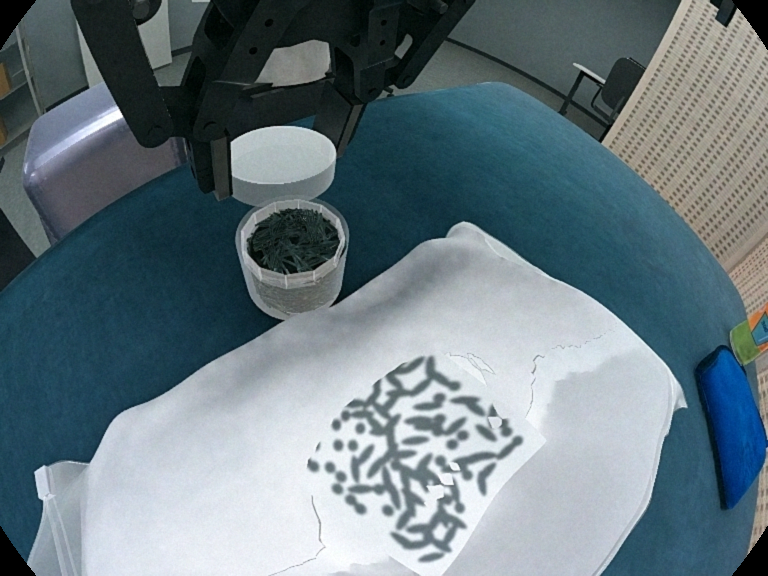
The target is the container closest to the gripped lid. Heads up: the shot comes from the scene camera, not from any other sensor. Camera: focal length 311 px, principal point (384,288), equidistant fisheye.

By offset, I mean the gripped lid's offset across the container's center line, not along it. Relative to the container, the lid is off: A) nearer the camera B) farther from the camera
B
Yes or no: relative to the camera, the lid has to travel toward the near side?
Yes
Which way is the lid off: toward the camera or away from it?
Away from the camera, 30.2 mm.
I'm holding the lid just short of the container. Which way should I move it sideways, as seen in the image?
Right.
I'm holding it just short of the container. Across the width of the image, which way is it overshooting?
To the left.
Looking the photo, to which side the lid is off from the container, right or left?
Left
